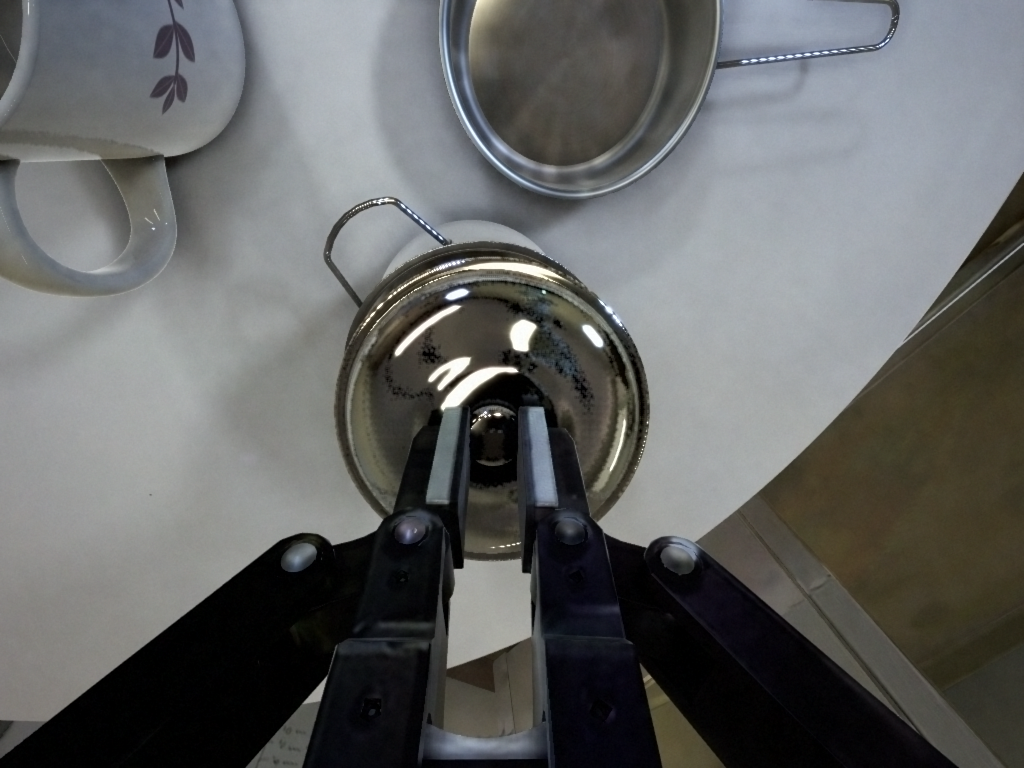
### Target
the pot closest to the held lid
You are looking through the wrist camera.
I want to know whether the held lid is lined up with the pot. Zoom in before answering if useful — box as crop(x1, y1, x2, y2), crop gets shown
crop(170, 170, 690, 690)
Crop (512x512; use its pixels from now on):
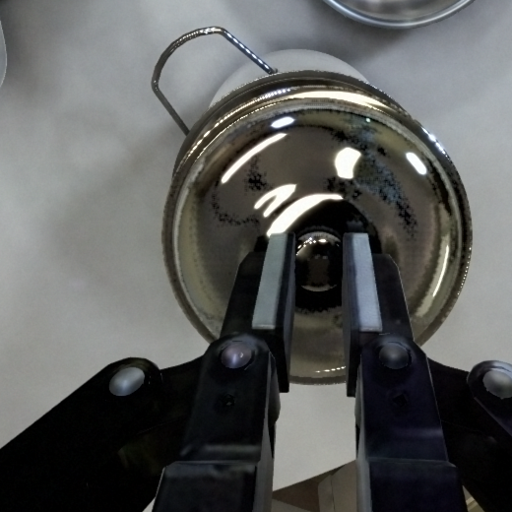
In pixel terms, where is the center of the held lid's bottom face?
(318, 245)
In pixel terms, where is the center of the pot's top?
(308, 205)
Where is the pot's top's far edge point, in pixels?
(326, 307)
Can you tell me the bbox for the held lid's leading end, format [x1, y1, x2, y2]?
[161, 85, 471, 384]
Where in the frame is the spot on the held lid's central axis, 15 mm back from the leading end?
(318, 261)
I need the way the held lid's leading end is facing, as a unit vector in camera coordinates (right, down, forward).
[-0.03, -0.21, 0.98]
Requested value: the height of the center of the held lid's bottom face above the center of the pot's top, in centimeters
2.67 cm
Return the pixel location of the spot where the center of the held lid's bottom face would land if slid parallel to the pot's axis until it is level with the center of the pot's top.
(311, 206)
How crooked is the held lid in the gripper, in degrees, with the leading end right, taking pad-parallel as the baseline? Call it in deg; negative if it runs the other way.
0
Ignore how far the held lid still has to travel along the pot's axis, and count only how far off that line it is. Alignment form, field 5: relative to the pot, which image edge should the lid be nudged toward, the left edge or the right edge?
Left edge
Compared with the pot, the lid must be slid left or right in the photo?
Left
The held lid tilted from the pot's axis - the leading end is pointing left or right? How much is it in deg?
Right, 3 degrees
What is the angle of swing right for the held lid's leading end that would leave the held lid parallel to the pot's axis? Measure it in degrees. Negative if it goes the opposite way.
-3
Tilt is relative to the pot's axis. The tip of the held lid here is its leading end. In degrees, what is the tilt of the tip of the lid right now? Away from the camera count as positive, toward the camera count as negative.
+17°
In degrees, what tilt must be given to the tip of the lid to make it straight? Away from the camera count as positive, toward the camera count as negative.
-17°
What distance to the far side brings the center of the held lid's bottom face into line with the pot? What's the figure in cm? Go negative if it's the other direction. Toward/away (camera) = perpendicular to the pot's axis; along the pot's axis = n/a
-0.03
